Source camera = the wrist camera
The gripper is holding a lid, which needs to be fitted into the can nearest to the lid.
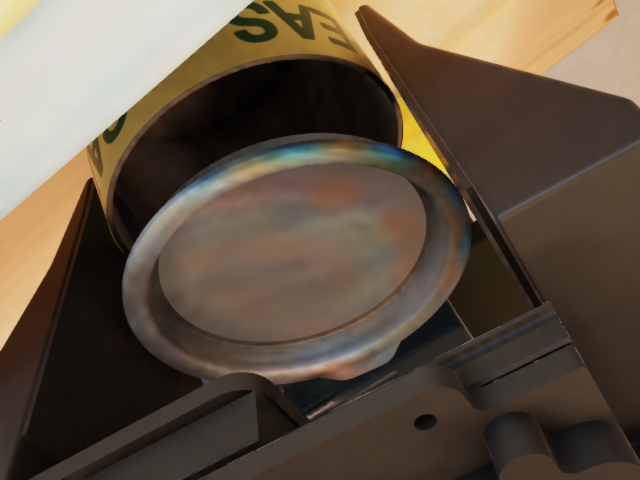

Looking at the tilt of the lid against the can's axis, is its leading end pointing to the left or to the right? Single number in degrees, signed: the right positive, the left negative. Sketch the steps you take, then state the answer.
Leading end at (294,251)
10 mm back along its center line: (306,288)
If it were straight, that would be at (314,290)
The difference has a component of 6.6 px to the left
At about 5.28 px/mm, that's 6.6 / 5.28 = 1.2 mm
Its rear end leans asin(1.2 / 10) = 7° that way, so its leading end points to the right
Final answer: 7
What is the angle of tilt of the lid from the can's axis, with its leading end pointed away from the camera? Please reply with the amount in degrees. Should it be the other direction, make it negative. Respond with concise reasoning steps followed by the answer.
Leading end at (294,251)
10 mm back along its center line: (306,288)
If it were straight, that would be at (314,290)
The difference has a component of 3.9 px nearer to the camera
At about 2.69 px/mm, that's 3.9 / 2.69 = 1.4 mm
Its rear end leans asin(1.4 / 10) = 8° that way, so its leading end points further from the camera
Final answer: 8
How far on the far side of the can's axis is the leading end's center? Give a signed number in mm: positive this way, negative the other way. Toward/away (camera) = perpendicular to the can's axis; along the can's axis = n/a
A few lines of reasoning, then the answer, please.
Leading end at (294,251), can at (263,183)
Gap along the axis ≈ 17.5 mm
Pushed straight in, it lands at (263,188)
Its miss has a component of 4.9 px further from the camera
Scale that way ≈ 3.02 px/mm
Offset = 4.9 / 3.02 = 1.6 mm
Final answer: 1.6
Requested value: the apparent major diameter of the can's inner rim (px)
301
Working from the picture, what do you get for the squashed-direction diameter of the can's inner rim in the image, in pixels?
192
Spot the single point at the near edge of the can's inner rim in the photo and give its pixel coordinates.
(213,81)
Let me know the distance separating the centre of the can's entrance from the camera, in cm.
16.0 cm
